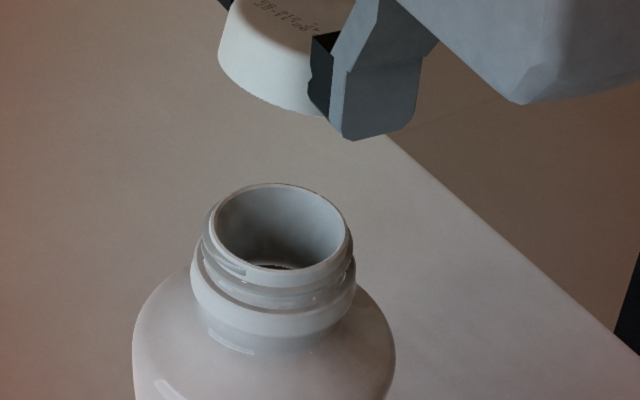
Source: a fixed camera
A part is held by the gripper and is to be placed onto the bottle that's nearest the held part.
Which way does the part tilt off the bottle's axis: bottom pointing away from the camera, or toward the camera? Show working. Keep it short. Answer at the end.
Bottom at (302, 75)
10 mm back along its center line: (313, 35)
If it were straight, that would be at (306, 37)
The difference has a component of 4.1 px away from the camera
At about 2.53 px/mm, that's 4.1 / 2.53 = 1.6 mm
Its top leans asin(1.6 / 10) = 9° that way, so its bottom points toward the camera
Final answer: toward
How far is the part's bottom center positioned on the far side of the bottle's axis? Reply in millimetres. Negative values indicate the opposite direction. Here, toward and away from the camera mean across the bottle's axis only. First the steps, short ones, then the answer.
Bottom at (302, 75), bottle at (279, 225)
Gap along the axis ≈ 41.0 mm
Pushed straight on, it lands at (285, 216)
Its miss has a component of 10.3 px away from the camera
Scale that way ≈ 2.72 px/mm
Offset = 10.3 / 2.72 = 3.8 mm
Final answer: 3.8
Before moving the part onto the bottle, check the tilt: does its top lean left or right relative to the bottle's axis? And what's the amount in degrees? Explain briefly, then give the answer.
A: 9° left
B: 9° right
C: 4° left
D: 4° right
Bottom at (302, 75)
10 mm back along its center line: (313, 35)
If it were straight, that would be at (306, 37)
The difference has a component of 6.7 px right
At about 4.6 px/mm, that's 6.7 / 4.6 = 1.5 mm
Its top leans asin(1.5 / 10) = 9° that way, so its bottom points left
Final answer: B
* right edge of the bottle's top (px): (349, 234)
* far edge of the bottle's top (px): (285, 181)
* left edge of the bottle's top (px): (209, 217)
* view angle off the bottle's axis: 50°
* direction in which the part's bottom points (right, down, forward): [-0.26, 0.83, 0.49]
